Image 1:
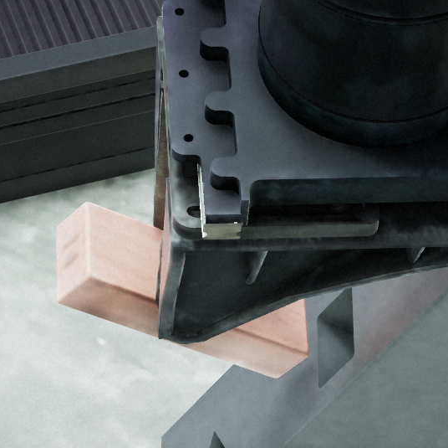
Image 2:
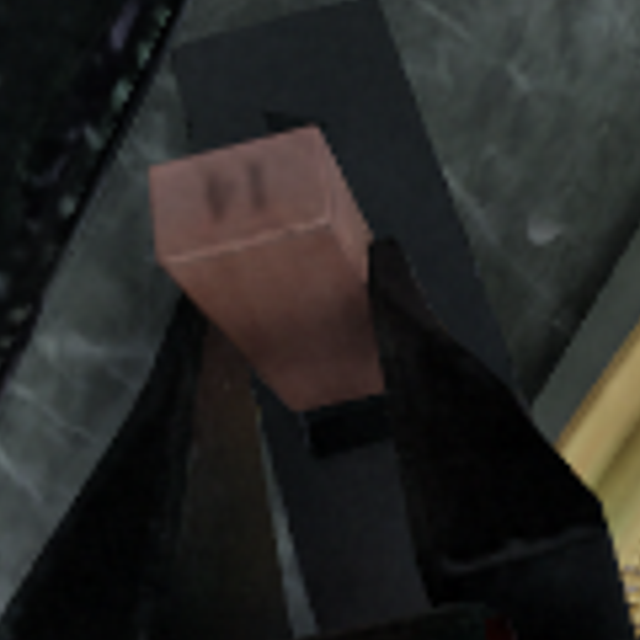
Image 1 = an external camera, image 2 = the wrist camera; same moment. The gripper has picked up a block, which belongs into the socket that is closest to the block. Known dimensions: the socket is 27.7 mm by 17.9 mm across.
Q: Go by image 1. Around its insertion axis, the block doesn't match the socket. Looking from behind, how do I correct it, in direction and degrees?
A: Counter-clockwise by 6°
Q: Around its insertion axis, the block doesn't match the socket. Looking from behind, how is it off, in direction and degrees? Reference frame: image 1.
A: Clockwise by 6°
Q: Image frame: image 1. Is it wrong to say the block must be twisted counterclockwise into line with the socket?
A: No
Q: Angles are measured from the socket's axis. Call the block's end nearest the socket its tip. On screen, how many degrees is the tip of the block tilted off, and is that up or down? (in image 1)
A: 3°, up
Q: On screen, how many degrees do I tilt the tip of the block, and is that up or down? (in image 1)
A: 3°, down
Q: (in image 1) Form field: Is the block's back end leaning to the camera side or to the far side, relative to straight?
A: The back end leans 8° to the camera side.
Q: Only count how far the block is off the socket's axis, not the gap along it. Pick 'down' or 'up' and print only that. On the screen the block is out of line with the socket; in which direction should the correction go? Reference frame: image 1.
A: up
